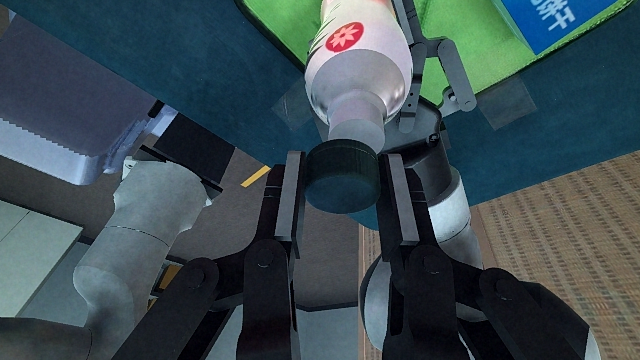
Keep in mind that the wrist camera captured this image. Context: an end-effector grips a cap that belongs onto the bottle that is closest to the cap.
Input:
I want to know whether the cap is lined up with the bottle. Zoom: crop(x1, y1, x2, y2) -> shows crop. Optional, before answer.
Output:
crop(250, 70, 380, 200)
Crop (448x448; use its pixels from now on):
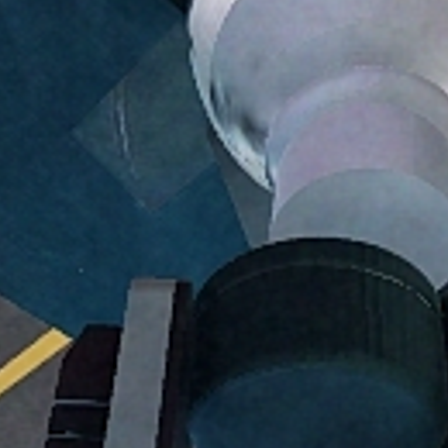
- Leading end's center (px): (314, 322)
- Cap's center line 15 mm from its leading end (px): (316, 421)
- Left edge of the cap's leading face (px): (191, 325)
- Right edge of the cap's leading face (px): (440, 320)
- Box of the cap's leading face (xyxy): [191, 233, 441, 393]
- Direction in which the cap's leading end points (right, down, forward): [0.03, -0.81, 0.58]
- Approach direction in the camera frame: [0.10, -0.78, 0.62]

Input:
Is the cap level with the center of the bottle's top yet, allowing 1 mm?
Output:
No
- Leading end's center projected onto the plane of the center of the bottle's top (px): (320, 241)

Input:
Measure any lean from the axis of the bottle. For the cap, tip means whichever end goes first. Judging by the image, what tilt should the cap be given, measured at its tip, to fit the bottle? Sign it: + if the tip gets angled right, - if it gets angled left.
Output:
4°

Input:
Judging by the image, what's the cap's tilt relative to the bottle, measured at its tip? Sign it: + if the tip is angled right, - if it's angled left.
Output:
-4°
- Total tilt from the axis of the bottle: 5°
